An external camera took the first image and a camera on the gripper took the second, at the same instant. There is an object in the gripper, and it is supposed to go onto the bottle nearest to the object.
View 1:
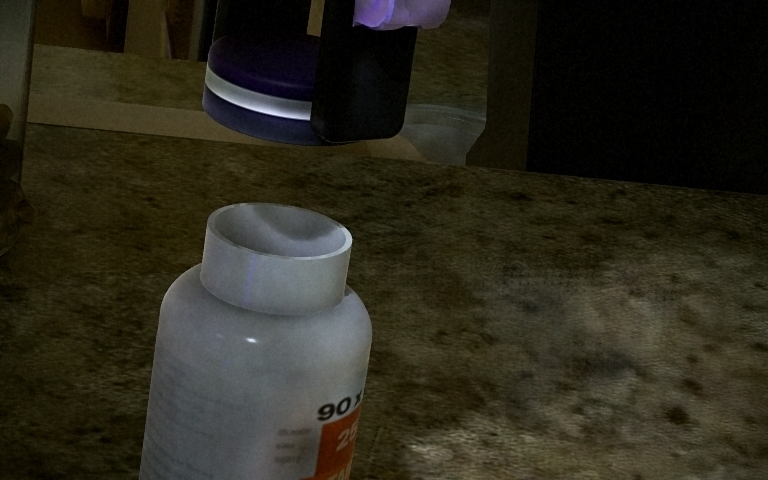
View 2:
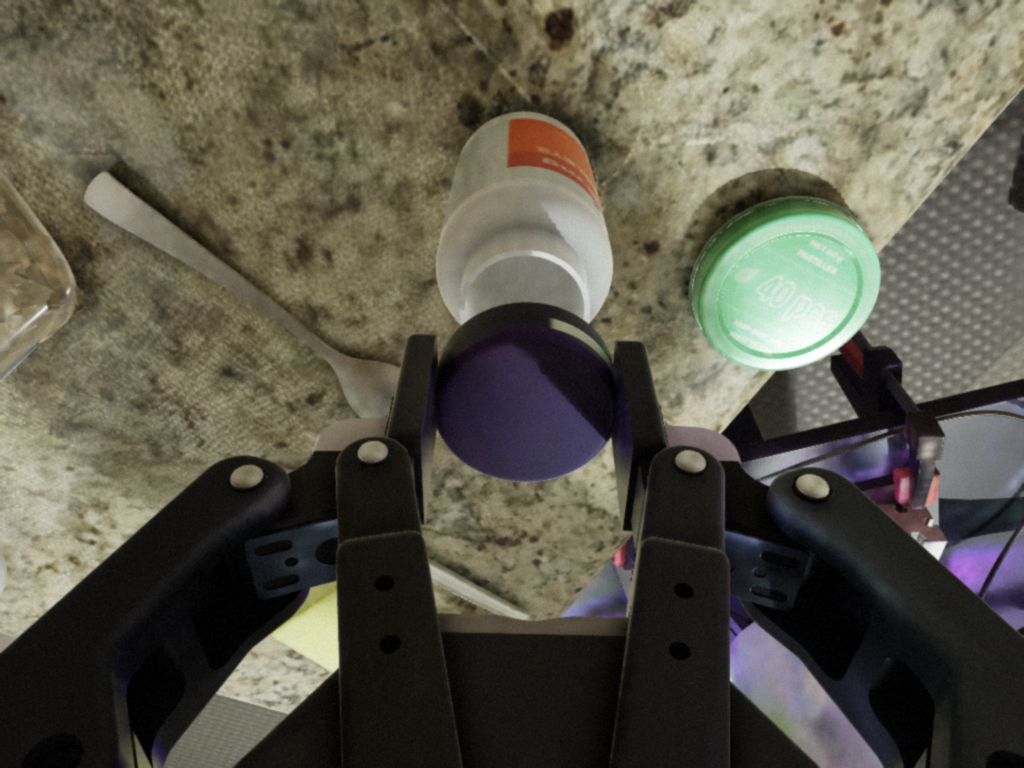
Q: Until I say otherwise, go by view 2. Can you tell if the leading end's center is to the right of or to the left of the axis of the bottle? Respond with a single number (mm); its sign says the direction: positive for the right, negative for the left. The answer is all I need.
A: 0
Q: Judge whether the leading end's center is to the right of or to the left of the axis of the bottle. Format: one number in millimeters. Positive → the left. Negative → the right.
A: 0
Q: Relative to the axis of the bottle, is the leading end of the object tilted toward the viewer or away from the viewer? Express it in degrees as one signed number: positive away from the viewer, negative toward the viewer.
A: -0.3
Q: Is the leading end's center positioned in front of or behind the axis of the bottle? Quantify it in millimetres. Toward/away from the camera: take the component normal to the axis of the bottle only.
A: 2 mm behind
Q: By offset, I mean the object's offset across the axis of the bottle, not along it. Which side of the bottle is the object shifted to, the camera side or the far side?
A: The far side, 2 mm.
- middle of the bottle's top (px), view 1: (280, 230)
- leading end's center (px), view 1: (289, 116)
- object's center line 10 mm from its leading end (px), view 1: (295, 74)
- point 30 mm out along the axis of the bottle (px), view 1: (298, 108)
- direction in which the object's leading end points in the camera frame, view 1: [-0.15, 0.92, 0.37]
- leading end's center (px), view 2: (525, 378)
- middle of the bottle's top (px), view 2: (524, 310)
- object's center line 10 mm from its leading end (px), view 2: (525, 404)
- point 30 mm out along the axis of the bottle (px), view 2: (525, 374)
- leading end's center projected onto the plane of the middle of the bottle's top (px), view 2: (524, 317)
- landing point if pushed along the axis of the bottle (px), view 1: (273, 231)
